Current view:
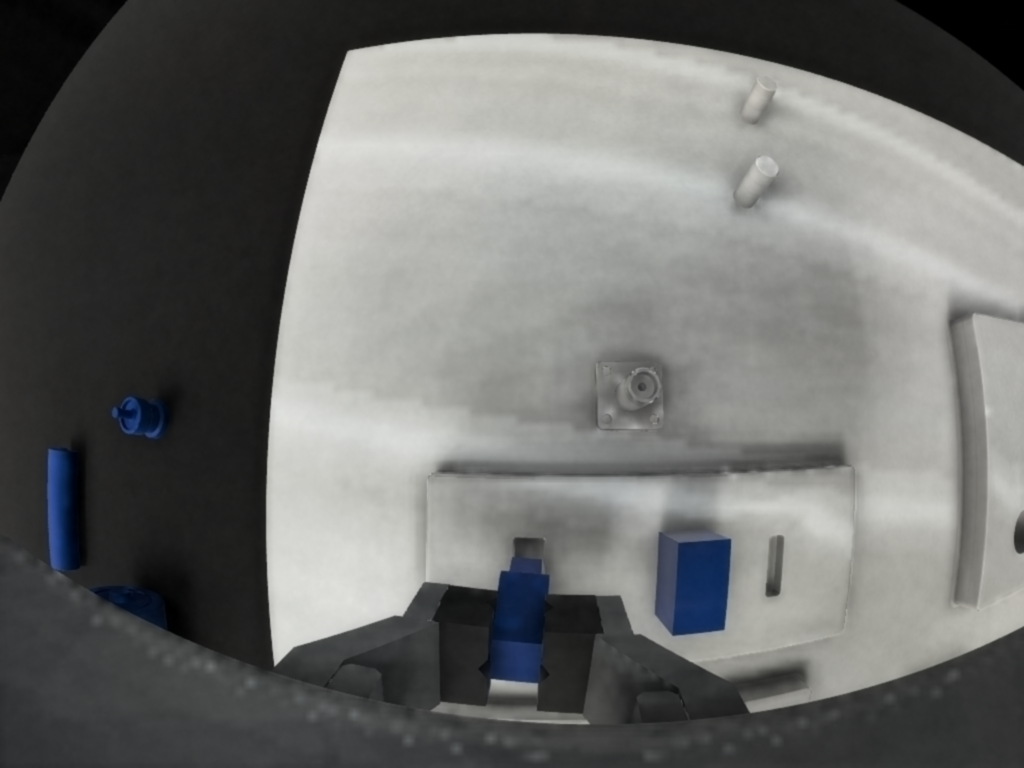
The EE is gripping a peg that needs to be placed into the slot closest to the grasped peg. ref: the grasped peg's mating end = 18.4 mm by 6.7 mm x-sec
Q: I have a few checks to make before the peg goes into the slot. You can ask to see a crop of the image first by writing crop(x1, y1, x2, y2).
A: crop(410, 490, 610, 690)
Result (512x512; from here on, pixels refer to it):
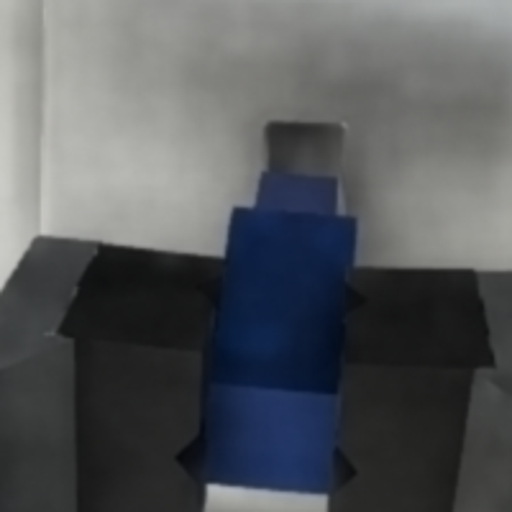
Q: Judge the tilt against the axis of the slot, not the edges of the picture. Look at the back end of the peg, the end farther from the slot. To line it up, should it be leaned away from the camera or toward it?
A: Toward it
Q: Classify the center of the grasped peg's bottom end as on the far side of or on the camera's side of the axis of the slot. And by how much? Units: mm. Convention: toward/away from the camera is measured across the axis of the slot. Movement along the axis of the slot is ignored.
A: 2.5 mm to the far side
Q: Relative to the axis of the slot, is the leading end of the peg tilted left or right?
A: Right
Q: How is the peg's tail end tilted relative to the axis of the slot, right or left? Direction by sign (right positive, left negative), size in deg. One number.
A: -1.6
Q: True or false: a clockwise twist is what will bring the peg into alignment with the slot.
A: False
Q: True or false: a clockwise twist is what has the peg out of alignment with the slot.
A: True
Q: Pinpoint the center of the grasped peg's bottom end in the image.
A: [292, 264]
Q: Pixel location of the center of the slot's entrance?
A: [303, 223]
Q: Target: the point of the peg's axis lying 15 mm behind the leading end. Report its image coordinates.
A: [280, 360]
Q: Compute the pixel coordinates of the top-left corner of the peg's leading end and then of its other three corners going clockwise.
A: [261, 171], [339, 177], [321, 349], [248, 343]
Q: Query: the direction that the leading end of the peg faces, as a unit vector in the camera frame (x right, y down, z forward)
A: [0.08, -0.09, 0.99]
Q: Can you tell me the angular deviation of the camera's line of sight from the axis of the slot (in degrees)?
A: 14.4
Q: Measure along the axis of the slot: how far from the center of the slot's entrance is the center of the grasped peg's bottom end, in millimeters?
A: Can't tell exactly when looking along the axis: about 0 to 12 mm. A look from the side would help.
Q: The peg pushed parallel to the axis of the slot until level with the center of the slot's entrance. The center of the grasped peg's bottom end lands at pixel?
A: [293, 248]
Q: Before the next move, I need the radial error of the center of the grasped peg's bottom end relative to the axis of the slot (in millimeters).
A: 2.6
